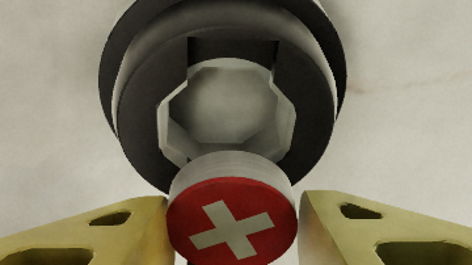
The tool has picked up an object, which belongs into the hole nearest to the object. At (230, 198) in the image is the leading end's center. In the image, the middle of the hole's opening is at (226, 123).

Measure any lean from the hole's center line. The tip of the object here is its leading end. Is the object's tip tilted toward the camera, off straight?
No.
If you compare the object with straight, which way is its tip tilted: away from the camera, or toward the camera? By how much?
Away from the camera, 1.8 degrees
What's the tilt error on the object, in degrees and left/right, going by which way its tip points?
3.0° right
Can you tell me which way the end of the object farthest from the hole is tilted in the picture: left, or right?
Left
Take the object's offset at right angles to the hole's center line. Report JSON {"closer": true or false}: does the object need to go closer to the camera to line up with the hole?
{"closer": true}
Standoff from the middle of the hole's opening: 12 mm
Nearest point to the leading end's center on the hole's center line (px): (229, 163)
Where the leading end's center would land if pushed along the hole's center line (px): (227, 157)
